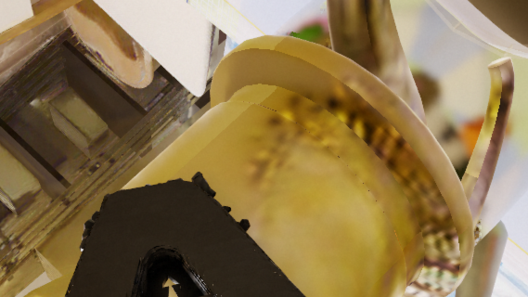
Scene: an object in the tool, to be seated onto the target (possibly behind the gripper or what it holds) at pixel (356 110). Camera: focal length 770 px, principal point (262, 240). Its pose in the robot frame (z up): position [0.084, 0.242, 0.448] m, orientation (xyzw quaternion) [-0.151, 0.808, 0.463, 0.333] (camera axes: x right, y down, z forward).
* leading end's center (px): (343, 168)
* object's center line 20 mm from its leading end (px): (277, 232)
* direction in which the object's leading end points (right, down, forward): [0.67, -0.64, 0.37]
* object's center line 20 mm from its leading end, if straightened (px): (276, 232)
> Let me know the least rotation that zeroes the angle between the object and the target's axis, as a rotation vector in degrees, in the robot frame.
[-1, 0, 0]
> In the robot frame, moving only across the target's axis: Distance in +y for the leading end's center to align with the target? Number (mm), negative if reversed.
-3
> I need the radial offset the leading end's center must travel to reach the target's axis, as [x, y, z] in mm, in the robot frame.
[6.0, -3.3, 0.0]
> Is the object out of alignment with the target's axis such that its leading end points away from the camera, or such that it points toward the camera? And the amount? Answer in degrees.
away, 1°
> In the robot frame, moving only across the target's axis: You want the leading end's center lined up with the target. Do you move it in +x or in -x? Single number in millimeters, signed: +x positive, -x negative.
6
